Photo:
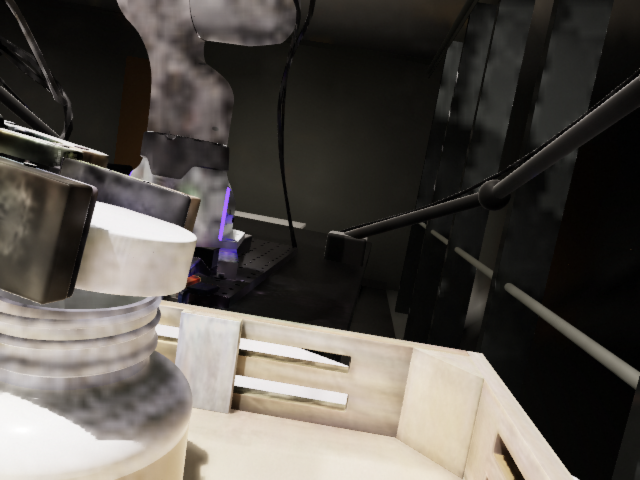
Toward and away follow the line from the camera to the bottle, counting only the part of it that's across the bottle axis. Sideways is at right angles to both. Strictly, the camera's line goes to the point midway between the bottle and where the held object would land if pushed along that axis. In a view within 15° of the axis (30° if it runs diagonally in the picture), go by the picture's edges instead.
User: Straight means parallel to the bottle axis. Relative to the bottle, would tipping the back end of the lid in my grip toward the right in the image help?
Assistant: No
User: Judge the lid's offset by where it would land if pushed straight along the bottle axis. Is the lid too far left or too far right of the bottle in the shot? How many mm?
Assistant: Right, 2.7 mm
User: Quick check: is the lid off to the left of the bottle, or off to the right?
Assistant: It's off to the right.
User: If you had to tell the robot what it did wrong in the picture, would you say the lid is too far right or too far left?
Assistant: I'd say it's too far right.
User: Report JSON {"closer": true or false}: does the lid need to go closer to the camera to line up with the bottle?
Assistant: {"closer": false}
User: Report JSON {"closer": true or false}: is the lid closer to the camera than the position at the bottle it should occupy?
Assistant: {"closer": true}
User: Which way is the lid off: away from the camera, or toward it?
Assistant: toward
